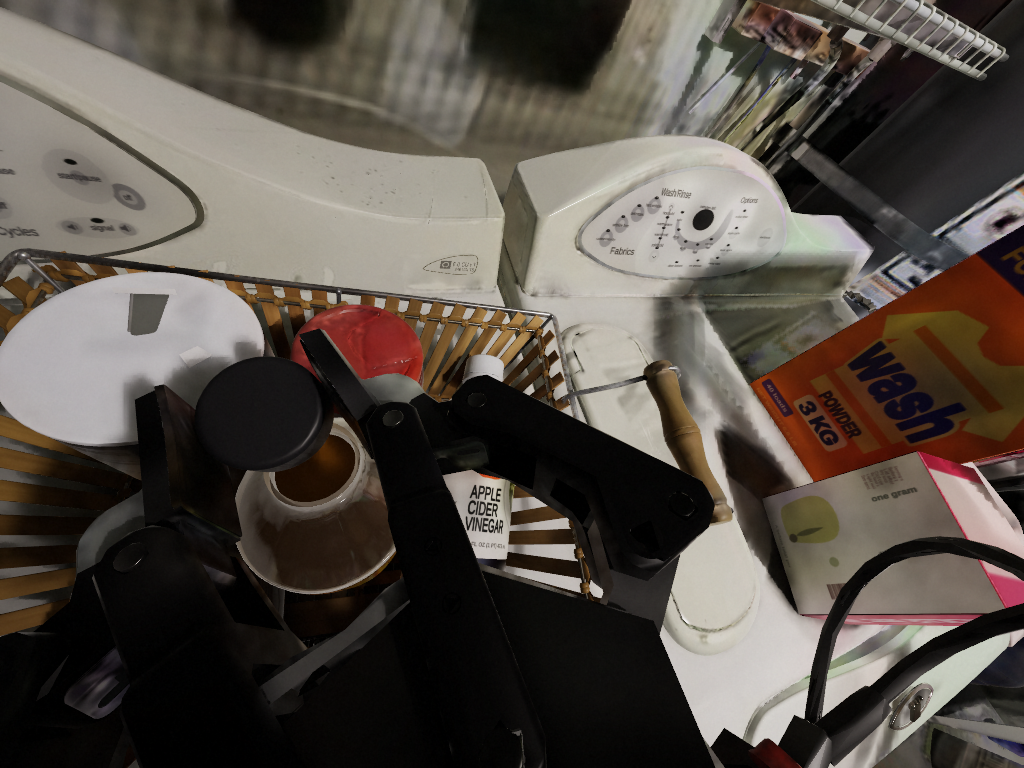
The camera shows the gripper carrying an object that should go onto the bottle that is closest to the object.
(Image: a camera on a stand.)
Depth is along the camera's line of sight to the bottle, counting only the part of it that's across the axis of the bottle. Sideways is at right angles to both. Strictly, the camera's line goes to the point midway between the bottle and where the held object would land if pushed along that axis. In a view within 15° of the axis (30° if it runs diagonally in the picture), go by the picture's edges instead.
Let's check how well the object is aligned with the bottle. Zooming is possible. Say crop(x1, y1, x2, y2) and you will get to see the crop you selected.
crop(80, 230, 380, 530)
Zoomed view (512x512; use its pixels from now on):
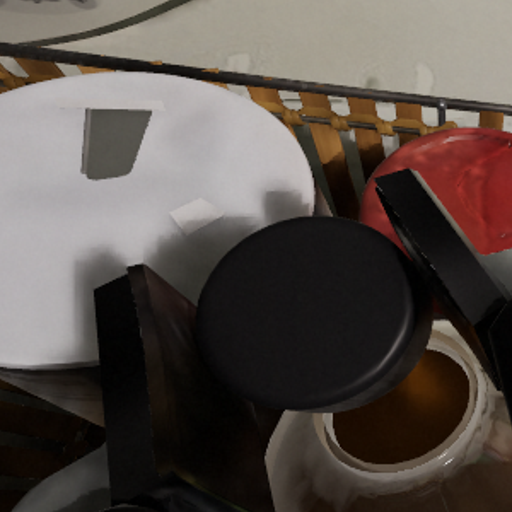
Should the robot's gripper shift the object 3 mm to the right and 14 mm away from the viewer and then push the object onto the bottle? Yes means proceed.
No. That move goes the wrong way. Tilt the object's top 8° to the right and 12° away from the viewer, pivoting on its leading end. Shift the object 3 mm to the right and 14 mm toward the viewer. Then push it straight on.
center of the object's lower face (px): (337, 321)
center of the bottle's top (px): (398, 394)
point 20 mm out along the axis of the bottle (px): (378, 352)
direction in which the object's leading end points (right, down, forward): [-0.29, 0.25, 0.92]
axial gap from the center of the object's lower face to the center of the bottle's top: 8 mm
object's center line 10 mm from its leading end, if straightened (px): (323, 294)
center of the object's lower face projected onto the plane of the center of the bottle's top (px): (347, 338)
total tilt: 14°
